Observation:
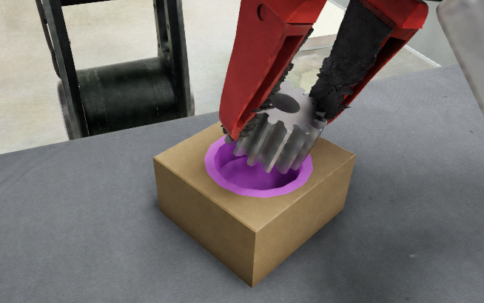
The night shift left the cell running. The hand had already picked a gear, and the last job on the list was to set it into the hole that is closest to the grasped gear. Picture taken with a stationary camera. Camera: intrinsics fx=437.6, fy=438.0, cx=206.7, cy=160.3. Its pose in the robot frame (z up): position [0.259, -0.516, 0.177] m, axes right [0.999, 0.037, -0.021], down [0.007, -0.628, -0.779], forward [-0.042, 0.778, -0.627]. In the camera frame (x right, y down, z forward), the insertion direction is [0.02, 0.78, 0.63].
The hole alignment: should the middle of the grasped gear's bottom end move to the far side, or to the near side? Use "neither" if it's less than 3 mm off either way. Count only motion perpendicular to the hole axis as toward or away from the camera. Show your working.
Lower end at [263, 143], hole at [258, 160]
Gap along the axis ≈ 10.0 mm
Pushed straight in, it lands at [262, 159]
Its miss has a component of 1.4 px to the far side
Scale that way ≈ 1.25 px/mm
Offset = 1.4 / 1.25 = 1.1 mm
Answer: neither
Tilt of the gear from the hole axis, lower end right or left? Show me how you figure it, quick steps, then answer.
Lower end at [263, 143]
20 mm back along its center line: [279, 110]
If it were straight, that would be at [266, 107]
The difference has a component of 13.7 px right
At about 2.21 px/mm, that's 13.7 / 2.21 = 6.2 mm
Its tail end leans asin(6.2 / 20) = 18° that way, so its lower end points left
Answer: left
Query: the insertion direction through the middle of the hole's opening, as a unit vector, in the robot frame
[0.00, 0.00, -1.00]
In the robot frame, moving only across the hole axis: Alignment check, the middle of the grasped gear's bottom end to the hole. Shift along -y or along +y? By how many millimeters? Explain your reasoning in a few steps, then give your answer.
Move right ≈ -2.1 mm, along [0.99, -0.10, 0.00]
Move to the far side ≈ -1.1 mm, along [0.10, 0.99, 0.00]
y: -2.1 × -0.1 + -1.1 × 0.99 = -0.9 mm
Answer: 0.9 mm -y
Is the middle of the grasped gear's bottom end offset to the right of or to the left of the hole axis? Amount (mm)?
2.1 mm right
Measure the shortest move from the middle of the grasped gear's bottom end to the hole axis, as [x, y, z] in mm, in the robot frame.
[-2.2, -0.9, 0.0]
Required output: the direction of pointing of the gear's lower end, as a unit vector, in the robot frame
[-0.31, 0.04, -0.95]
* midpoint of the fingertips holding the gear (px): [270, 125]
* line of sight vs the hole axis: 51 deg
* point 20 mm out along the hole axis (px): [260, 127]
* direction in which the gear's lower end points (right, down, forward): [-0.29, 0.71, 0.64]
